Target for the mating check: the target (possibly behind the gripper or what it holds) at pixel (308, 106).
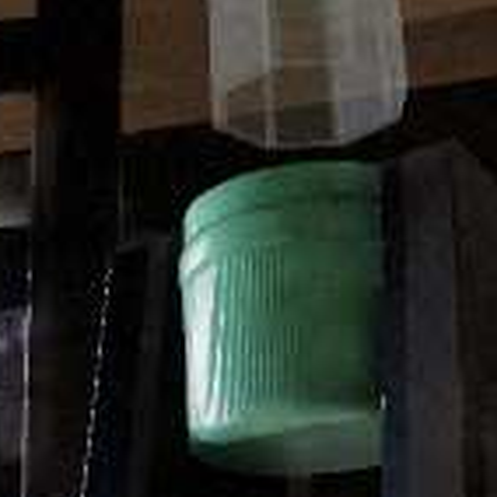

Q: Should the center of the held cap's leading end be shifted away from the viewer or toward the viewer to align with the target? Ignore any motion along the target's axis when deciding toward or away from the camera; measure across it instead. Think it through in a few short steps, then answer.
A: Leading end at (310, 214), target at (308, 106)
Gap along the axis ≈ 9.5 mm
Pushed straight on, it lands at (304, 128)
Its miss has a component of 21.5 px away from the viewer
Scale that way ≈ 4.48 px/mm
Offset = 21.5 / 4.48 = 4.8 mm
Answer: Toward
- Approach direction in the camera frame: [-0.10, -0.86, 0.50]
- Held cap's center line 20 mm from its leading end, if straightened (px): (324, 417)
